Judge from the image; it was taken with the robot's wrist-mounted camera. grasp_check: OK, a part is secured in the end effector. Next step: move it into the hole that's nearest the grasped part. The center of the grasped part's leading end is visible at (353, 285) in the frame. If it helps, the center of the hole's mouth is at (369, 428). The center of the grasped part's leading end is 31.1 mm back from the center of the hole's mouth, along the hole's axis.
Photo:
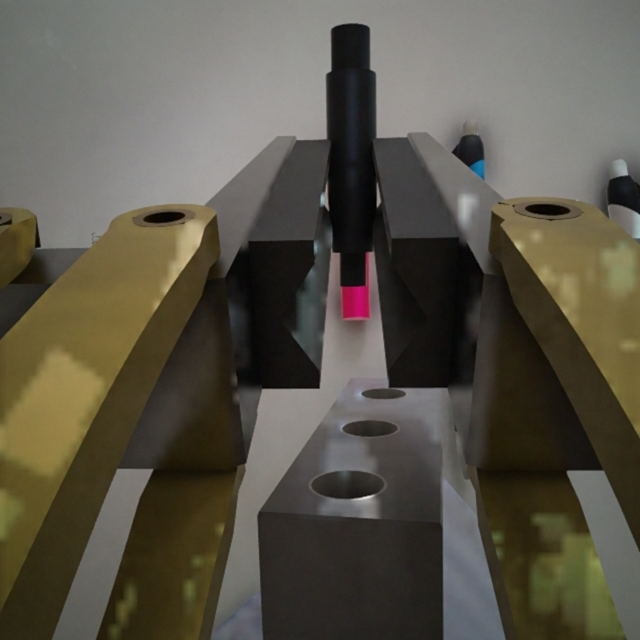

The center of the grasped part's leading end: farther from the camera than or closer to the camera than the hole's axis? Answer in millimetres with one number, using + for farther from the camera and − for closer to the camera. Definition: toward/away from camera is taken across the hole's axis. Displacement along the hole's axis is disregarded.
+5.8
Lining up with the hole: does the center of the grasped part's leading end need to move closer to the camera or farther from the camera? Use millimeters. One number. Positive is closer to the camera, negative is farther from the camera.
+5.8
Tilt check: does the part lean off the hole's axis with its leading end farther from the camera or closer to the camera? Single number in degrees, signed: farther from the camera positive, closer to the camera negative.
+2
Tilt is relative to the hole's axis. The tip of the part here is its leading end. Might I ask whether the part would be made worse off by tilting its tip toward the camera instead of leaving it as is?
No
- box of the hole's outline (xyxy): [341, 420, 397, 436]
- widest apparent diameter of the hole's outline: 56 px
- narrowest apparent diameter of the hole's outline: 17 px
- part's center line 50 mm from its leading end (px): (350, 50)
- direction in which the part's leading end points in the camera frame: [0.02, 0.99, 0.15]
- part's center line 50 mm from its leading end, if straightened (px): (347, 52)
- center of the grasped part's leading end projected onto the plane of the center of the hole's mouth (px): (356, 420)
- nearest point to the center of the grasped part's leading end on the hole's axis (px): (366, 287)
